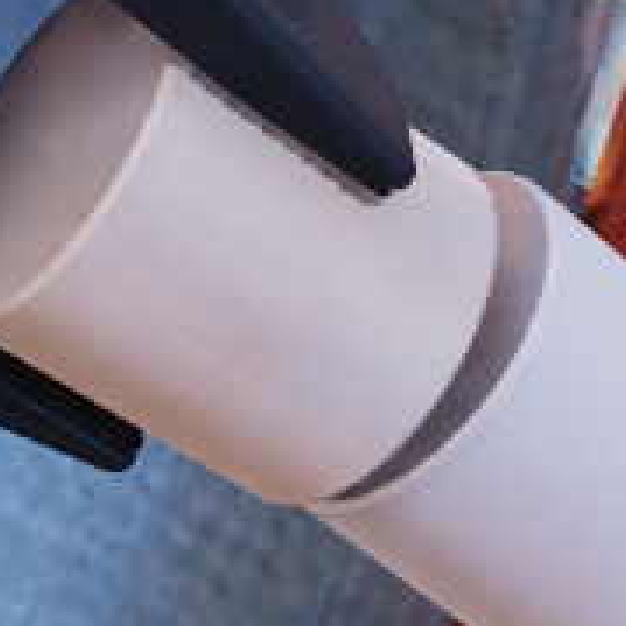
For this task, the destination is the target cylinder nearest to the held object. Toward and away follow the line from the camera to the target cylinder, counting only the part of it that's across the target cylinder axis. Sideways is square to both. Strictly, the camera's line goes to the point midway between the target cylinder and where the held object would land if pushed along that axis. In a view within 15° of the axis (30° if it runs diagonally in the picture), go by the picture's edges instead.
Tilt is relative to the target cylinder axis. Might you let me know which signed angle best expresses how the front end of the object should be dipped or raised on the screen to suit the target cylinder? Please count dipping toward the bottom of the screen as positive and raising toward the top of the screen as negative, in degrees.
+5.1°
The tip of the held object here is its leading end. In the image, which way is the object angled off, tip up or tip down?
Tip up
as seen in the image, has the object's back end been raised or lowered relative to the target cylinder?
it's been lowered.
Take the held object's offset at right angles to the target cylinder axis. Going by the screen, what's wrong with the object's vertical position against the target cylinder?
It's low
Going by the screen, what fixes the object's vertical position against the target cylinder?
Bring it higher
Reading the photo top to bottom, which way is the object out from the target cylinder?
Toward the bottom
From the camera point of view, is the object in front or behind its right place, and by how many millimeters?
In front, 1 mm
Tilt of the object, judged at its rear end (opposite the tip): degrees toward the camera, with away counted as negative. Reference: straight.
-1.7°
